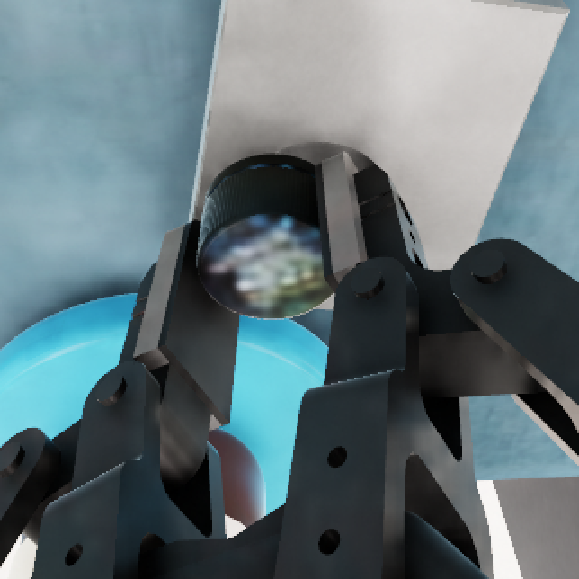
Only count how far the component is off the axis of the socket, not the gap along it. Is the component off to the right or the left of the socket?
It's off to the left.

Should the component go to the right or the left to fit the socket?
It should go to the right.
